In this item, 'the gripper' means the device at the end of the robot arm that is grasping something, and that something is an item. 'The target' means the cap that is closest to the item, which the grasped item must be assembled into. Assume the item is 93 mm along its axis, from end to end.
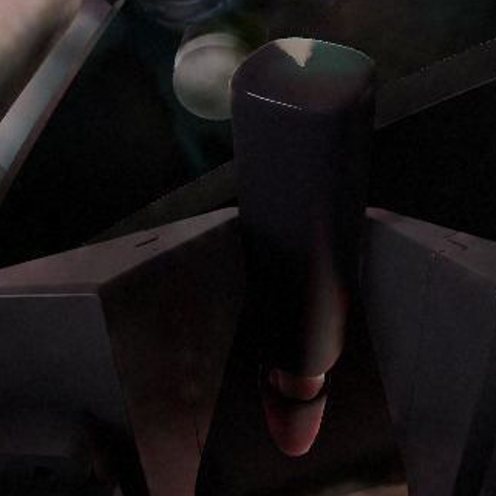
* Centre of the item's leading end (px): (301, 382)
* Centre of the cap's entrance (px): (294, 375)
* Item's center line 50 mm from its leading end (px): (301, 254)
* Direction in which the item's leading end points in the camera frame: [-0.01, 0.55, 0.84]
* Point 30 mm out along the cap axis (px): (295, 298)
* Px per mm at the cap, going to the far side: 3.0
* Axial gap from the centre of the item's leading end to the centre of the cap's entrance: 0.0013 m
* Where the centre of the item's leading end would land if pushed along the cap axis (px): (301, 385)
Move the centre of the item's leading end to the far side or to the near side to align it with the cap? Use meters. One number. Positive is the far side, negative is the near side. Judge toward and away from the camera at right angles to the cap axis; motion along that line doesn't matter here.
0.0031
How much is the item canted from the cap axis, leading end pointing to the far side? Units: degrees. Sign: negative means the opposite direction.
6
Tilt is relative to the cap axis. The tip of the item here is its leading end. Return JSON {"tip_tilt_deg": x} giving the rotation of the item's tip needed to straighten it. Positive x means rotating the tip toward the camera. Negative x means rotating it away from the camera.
{"tip_tilt_deg": 6}
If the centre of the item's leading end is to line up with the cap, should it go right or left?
Left
